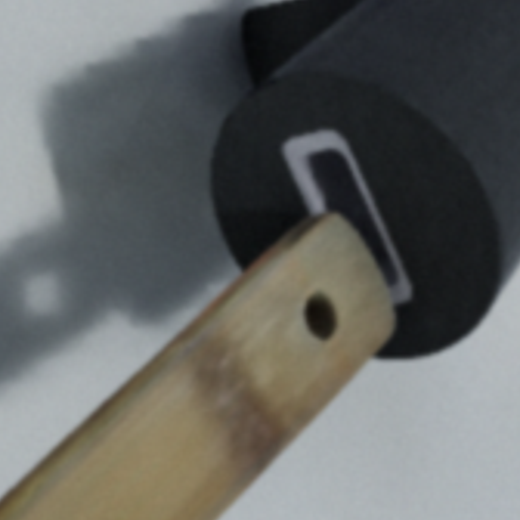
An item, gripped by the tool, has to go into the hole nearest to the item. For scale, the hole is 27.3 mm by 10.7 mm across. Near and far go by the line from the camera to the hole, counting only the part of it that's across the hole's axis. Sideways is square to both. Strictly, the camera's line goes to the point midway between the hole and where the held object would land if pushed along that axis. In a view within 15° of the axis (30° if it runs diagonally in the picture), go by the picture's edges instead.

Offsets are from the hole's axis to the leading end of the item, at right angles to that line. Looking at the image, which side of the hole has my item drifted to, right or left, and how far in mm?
Right, 7 mm
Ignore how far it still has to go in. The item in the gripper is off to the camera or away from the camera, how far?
Away from the camera, 4 mm.
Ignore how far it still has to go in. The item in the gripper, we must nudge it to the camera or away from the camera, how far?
To the camera, 4 mm.
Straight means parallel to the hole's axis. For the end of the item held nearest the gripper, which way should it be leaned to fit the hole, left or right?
right
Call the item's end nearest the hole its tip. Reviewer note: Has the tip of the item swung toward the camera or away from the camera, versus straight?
The tip has swung 6° toward the camera.
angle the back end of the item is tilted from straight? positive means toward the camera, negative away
-6°
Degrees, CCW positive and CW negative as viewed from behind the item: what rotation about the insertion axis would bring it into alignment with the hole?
-5°
